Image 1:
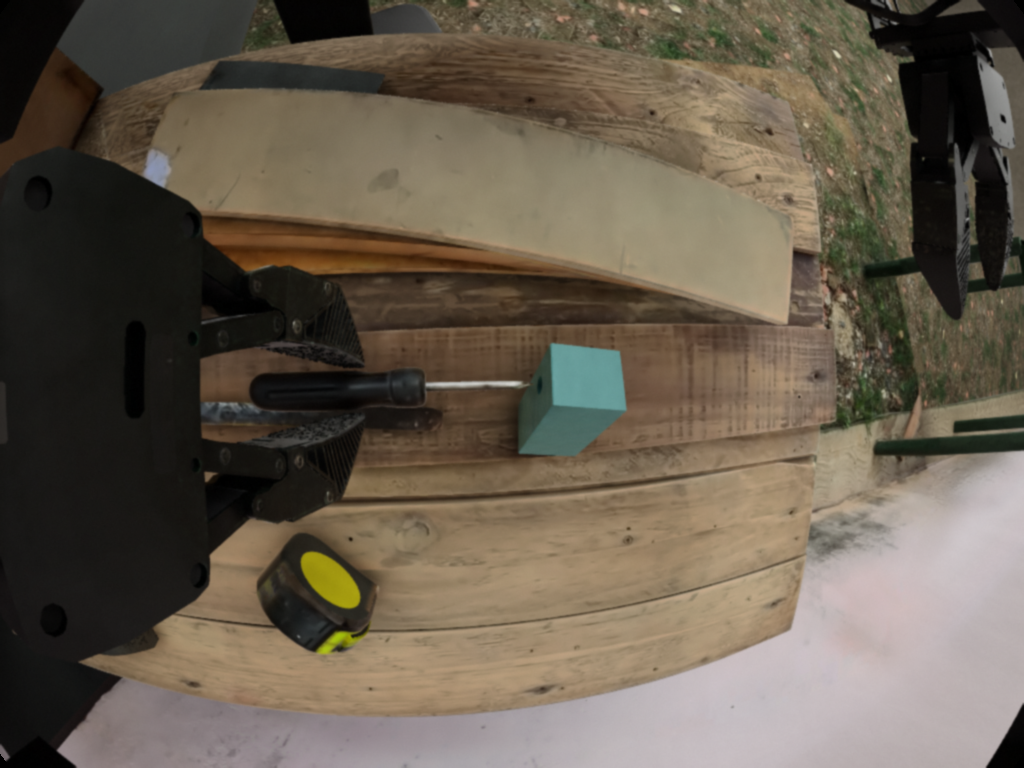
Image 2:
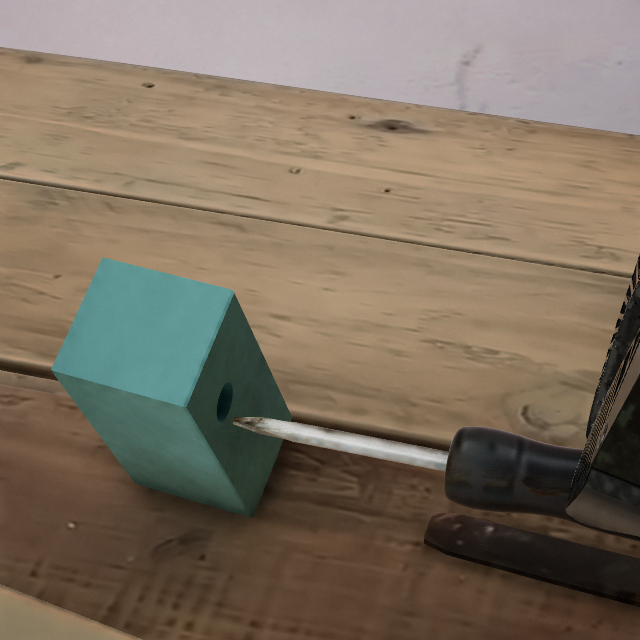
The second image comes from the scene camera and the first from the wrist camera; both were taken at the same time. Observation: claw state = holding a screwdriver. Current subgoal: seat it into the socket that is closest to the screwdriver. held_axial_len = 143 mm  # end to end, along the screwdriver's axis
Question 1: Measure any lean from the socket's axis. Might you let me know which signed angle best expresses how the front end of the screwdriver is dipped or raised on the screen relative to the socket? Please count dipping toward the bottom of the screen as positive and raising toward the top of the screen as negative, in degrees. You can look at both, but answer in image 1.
-6.1°
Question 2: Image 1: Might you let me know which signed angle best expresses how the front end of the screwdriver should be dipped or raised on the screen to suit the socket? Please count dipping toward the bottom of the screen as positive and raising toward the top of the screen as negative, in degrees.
+6.1°
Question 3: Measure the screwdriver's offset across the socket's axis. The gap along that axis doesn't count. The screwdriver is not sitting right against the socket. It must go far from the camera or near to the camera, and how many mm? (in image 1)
Near to the camera, by 5 mm.
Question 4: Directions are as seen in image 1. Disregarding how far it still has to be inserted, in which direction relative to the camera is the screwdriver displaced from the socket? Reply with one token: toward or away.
away
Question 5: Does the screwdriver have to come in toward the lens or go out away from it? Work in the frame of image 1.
in
